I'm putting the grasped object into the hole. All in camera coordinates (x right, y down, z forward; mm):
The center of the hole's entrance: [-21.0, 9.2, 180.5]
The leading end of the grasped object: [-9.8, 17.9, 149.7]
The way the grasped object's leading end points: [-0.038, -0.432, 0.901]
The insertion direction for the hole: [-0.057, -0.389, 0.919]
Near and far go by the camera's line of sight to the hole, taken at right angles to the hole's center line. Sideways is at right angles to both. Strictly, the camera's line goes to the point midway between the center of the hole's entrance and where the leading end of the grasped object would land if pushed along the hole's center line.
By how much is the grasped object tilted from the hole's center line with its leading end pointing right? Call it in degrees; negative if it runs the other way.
0.8

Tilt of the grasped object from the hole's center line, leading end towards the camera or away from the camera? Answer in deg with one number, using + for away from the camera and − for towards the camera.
-2.8

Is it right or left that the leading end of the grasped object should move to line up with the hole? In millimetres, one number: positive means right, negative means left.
-9.0

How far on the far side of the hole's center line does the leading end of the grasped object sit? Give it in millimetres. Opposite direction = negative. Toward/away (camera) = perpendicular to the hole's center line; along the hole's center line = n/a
-4.8
